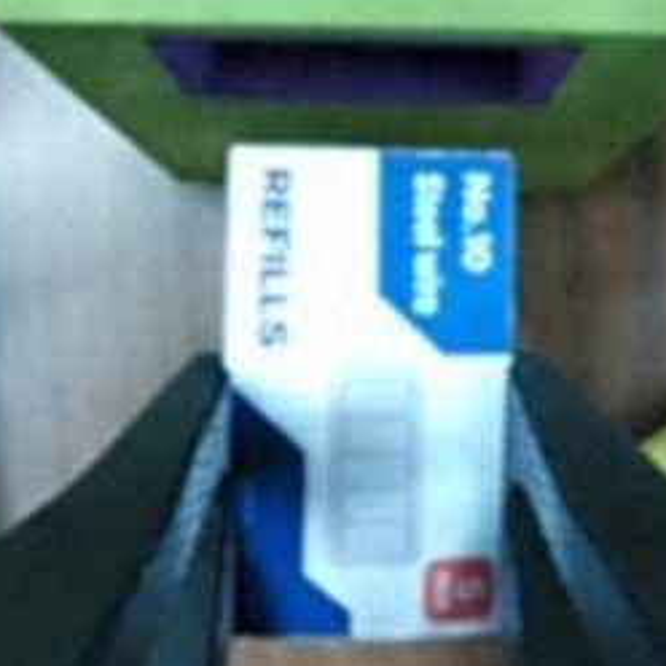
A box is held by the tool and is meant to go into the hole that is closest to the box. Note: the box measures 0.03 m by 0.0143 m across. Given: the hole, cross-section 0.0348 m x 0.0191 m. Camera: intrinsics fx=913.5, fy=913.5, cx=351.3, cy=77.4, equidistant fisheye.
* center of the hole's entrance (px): x=364, y=73
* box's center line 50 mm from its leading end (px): x=361, y=593
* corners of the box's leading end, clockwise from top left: x=231, y=145, x=513, y=152, x=484, y=169, x=237, y=163
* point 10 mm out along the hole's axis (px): x=362, y=171
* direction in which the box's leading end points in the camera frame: [0.02, -0.97, 0.23]
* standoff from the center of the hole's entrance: 6 mm
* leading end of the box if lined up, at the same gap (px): x=363, y=133
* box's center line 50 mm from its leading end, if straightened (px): x=355, y=601
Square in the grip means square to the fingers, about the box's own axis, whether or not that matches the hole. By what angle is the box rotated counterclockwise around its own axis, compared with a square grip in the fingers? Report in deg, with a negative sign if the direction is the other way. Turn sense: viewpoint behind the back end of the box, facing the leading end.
-4
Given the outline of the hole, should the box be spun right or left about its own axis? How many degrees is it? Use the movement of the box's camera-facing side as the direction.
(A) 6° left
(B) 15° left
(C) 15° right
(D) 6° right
A
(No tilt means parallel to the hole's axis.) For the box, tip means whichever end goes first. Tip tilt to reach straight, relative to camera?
3° away from the camera.
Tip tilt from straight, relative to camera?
3° toward the camera.
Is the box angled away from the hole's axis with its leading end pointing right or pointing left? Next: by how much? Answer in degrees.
left, 1°
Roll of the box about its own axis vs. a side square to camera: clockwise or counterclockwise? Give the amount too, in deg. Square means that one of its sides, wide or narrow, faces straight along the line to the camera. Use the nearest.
clockwise, 5°
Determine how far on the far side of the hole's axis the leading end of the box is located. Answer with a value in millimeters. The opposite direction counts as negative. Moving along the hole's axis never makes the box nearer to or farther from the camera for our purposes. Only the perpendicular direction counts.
13
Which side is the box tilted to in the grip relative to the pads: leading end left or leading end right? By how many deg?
right, 1°
